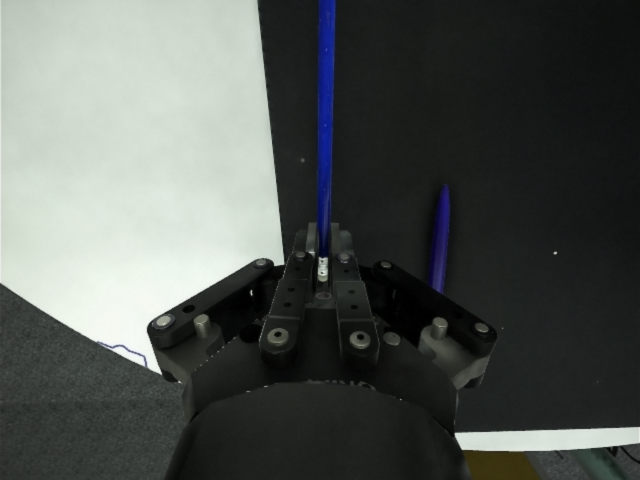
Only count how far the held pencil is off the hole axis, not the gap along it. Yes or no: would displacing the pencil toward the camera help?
No

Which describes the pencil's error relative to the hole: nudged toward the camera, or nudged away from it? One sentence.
It's nudged toward the camera.

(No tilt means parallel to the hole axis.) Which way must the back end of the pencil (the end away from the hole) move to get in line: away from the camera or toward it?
Away from the camera

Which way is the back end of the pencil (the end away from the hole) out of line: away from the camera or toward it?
Toward it

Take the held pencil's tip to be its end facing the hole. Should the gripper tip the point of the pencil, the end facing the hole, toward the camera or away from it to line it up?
Toward the camera
